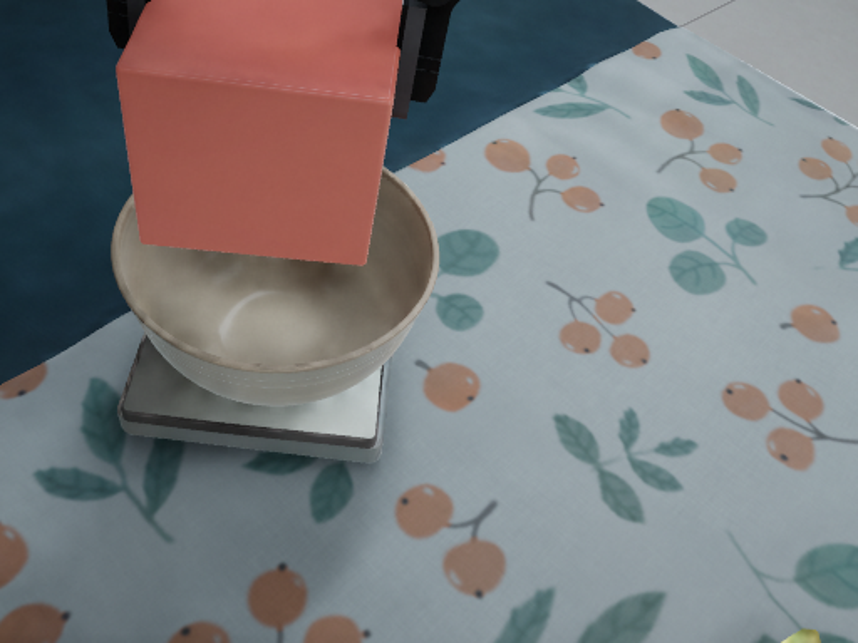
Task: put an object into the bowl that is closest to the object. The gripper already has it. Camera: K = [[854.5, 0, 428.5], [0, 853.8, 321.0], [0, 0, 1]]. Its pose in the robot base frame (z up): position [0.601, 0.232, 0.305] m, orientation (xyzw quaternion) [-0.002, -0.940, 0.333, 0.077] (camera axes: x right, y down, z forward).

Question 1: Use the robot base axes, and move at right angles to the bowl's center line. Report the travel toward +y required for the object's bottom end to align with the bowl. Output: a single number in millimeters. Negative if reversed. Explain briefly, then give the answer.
Move to the right ≈ 2.3 mm, along [-1.00, -0.05, 0.00]
Move further from the camera ≈ -5.6 mm, along [0.05, -1.00, 0.00]
y: 2.3 × -0.05 + -5.6 × -1.0 = 5.5 mm
Answer: 5.5

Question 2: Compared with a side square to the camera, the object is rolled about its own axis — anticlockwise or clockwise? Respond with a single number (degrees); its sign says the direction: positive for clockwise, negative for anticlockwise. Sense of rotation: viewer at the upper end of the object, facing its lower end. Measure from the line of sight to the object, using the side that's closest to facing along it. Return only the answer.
8

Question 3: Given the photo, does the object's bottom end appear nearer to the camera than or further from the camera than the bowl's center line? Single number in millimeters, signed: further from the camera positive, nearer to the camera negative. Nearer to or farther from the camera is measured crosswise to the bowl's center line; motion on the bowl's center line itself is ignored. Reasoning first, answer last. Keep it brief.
Lower end at (274, 179), bowl at (280, 239)
Gap along the axis ≈ 23.9 mm
Pushed straight in, it lands at (273, 228)
Its miss has a component of 10.9 px further from the camera
Scale that way ≈ 1.95 px/mm
Offset = 10.9 / 1.95 = 5.6 mm
Answer: 5.6

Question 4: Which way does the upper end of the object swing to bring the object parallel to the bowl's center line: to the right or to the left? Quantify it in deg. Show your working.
Lower end at (274, 179)
50 mm back along its center line: (278, 57)
If it were straight, that would be at (274, 54)
The difference has a component of 3.9 px to the right
At about 3.37 px/mm, that's 3.9 / 3.37 = 1.2 mm
Its upper end leans asin(1.2 / 50) = 1° that way, so its lower end points to the left
Answer: 1° left

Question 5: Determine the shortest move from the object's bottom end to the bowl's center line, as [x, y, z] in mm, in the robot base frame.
[-2.5, 5.5, 0.0]

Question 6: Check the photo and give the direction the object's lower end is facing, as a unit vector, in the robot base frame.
[0.02, -0.02, -1.00]

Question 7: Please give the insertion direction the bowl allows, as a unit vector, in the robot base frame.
[0.00, 0.00, -1.00]

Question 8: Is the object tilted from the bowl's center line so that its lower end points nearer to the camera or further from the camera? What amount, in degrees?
1° further
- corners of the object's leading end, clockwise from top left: (196, 92), (385, 124), (364, 279), (139, 244)
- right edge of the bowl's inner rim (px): (432, 243)
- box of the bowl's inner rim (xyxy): [118, 139, 432, 363]
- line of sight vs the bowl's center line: 44°
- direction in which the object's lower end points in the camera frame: [-0.17, 0.61, 0.78]
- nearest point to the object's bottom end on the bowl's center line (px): (280, 190)
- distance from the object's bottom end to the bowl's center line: 6.0 mm
